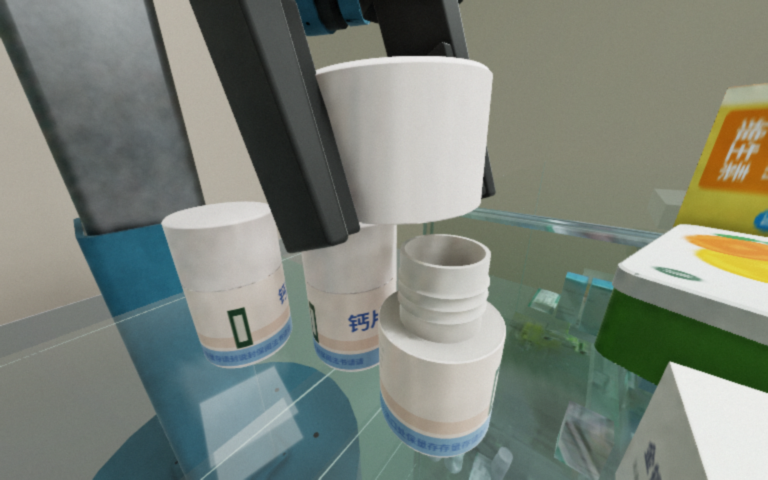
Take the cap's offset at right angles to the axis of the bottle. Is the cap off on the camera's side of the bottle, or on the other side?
the camera's side

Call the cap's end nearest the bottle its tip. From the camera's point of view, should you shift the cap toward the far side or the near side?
The far side

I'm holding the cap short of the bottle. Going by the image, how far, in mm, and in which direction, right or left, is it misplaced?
13.4 mm, left

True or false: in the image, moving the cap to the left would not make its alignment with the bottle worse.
False

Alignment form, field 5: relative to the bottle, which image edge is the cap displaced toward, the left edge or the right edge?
Left edge
